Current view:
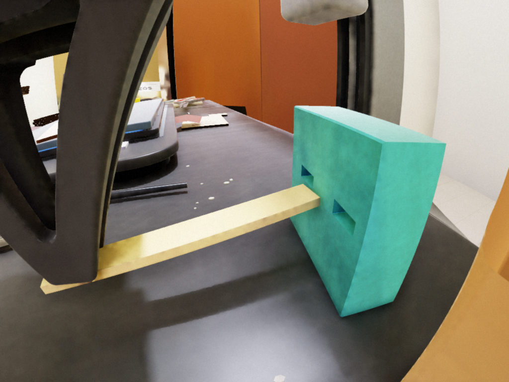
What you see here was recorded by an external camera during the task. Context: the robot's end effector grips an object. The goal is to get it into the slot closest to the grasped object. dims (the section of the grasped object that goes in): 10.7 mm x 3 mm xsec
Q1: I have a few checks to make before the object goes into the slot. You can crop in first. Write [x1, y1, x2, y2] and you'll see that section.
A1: [180, 90, 380, 290]
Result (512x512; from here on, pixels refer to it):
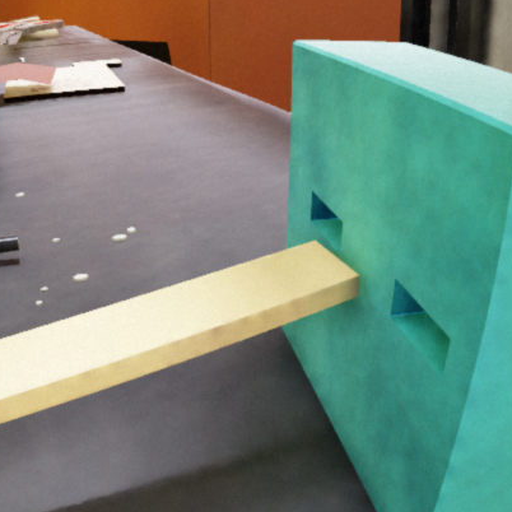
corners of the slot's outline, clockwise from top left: (312, 190), (342, 222), (340, 255), (310, 220)
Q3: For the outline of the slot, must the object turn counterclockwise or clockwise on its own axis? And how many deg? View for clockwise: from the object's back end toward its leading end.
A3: counterclockwise, 2 degrees
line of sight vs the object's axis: 59 degrees
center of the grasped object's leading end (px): (338, 266)
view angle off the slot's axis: 70 degrees
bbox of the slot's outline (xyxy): [310, 190, 342, 255]
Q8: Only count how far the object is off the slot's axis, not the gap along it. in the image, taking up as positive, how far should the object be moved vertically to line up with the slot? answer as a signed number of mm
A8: +6 mm
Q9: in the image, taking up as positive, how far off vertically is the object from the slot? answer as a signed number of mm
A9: -6 mm
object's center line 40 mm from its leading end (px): (30, 368)
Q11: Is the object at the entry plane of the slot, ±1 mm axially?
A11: yes
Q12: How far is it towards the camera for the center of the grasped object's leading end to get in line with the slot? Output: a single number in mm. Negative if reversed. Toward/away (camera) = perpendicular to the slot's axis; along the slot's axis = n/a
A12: -6
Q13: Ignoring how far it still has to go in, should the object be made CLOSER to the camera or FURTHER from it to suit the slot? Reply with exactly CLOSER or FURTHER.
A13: FURTHER
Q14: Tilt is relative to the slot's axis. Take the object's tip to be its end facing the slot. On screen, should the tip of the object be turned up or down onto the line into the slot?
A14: down
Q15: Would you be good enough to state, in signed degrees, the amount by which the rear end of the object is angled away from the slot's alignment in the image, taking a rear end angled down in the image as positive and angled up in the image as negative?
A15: +11°
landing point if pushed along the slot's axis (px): (345, 265)
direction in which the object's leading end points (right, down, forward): [0.91, -0.27, 0.32]
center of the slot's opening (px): (325, 221)
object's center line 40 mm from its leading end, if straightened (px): (19, 293)
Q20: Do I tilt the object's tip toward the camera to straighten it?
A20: Yes.
